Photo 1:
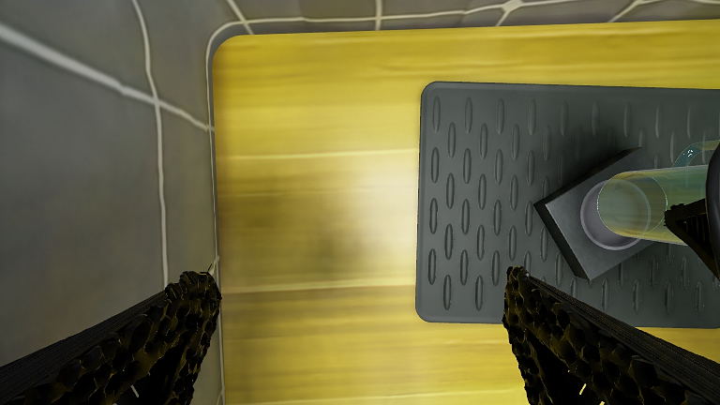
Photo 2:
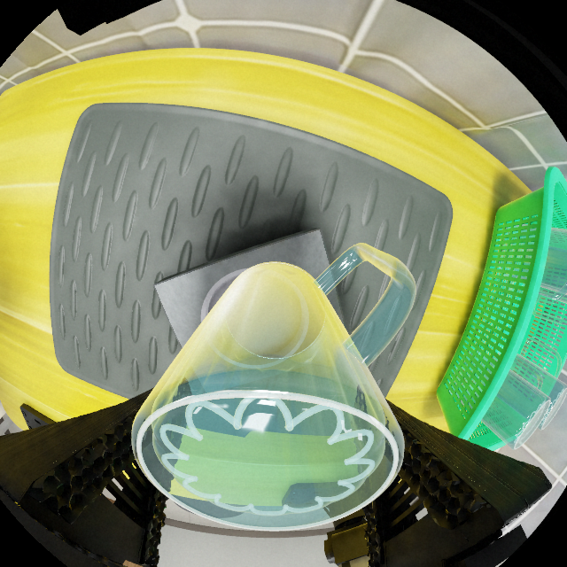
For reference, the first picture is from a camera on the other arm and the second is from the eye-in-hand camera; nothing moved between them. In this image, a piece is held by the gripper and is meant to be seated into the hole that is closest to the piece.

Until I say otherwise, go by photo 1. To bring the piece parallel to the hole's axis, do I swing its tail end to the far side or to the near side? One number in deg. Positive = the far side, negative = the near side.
6
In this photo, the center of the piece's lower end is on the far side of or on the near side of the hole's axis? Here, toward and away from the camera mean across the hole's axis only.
far side
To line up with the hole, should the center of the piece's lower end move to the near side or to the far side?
near side
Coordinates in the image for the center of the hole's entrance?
(615, 214)
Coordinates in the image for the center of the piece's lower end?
(631, 204)
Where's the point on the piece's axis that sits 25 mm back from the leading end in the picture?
(649, 204)
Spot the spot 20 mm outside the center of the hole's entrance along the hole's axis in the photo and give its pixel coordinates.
(630, 215)
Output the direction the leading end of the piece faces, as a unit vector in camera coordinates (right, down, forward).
[0.09, -0.02, 1.00]
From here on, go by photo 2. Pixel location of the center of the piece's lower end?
(275, 313)
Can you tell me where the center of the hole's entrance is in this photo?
(254, 322)
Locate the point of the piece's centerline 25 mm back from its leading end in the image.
(274, 327)
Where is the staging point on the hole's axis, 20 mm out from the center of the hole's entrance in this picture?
(255, 333)
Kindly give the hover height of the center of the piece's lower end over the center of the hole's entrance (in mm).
7
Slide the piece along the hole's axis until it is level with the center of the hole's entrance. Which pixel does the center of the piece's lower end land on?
(274, 310)
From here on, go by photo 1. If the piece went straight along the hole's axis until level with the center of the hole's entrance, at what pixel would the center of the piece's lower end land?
(626, 204)
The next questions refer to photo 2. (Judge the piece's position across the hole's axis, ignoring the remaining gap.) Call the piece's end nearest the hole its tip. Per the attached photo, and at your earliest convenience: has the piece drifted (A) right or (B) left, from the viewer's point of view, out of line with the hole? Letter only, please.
A
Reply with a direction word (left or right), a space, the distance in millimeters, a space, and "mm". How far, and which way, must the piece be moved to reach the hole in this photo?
left 16 mm
